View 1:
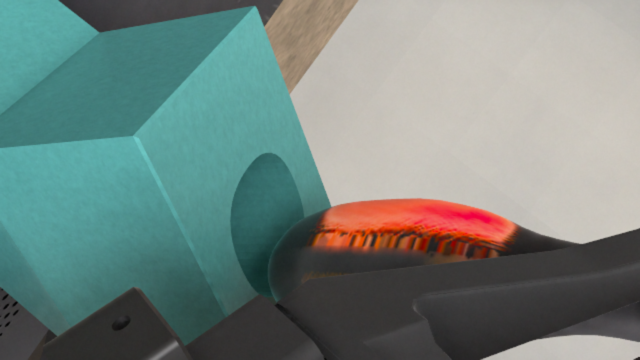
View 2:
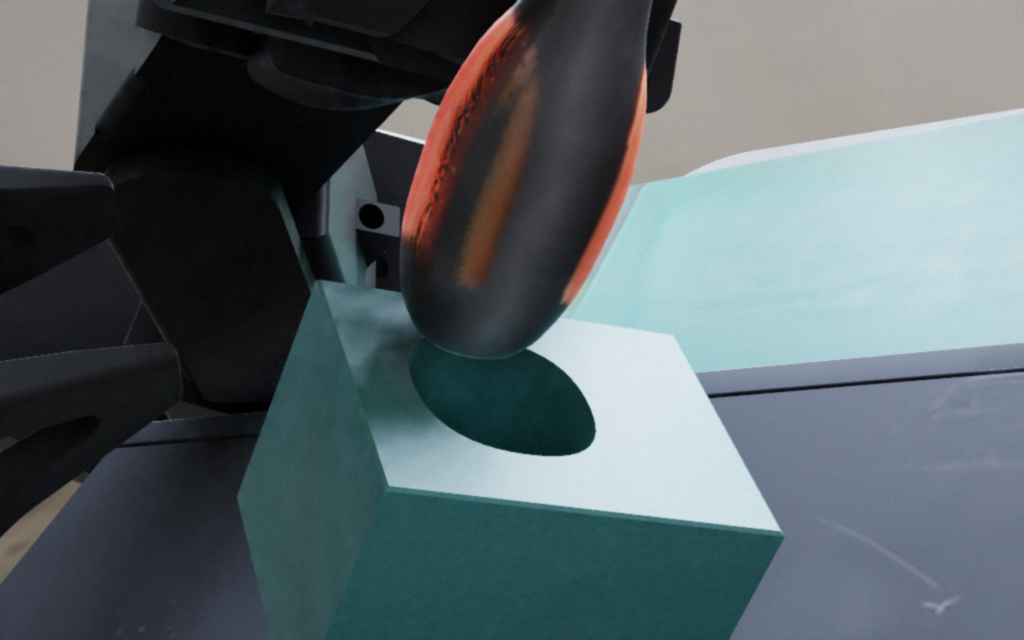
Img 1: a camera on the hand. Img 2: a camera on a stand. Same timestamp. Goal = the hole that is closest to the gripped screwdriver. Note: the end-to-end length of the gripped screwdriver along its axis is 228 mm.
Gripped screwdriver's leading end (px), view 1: [286, 270]
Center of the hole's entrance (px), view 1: [270, 224]
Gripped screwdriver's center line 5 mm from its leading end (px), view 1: [304, 271]
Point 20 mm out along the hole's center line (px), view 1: [347, 222]
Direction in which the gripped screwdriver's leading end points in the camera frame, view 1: [-0.83, 0.01, 0.55]
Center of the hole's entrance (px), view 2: [502, 393]
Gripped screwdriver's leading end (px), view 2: [457, 338]
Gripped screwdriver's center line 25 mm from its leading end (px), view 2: [509, 204]
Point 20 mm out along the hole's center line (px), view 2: [545, 294]
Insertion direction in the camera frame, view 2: [-0.34, 0.80, 0.49]
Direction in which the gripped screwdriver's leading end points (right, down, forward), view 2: [-0.34, 0.86, 0.38]
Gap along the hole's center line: 4.6 mm
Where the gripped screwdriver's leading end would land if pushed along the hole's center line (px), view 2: [448, 360]
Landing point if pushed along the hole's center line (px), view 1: [269, 270]
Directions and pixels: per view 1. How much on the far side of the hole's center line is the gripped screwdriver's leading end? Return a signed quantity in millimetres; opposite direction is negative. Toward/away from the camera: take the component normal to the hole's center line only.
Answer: -0.5
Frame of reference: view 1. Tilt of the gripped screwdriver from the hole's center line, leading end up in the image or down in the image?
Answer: Up
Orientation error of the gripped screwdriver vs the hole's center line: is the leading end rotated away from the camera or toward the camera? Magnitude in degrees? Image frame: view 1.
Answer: 6° away
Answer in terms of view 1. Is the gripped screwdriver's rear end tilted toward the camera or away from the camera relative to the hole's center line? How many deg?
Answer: 6° toward
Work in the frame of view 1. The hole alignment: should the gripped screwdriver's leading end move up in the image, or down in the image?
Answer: Up
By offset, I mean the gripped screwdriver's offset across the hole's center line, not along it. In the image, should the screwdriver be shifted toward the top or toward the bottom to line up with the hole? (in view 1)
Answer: Toward the top
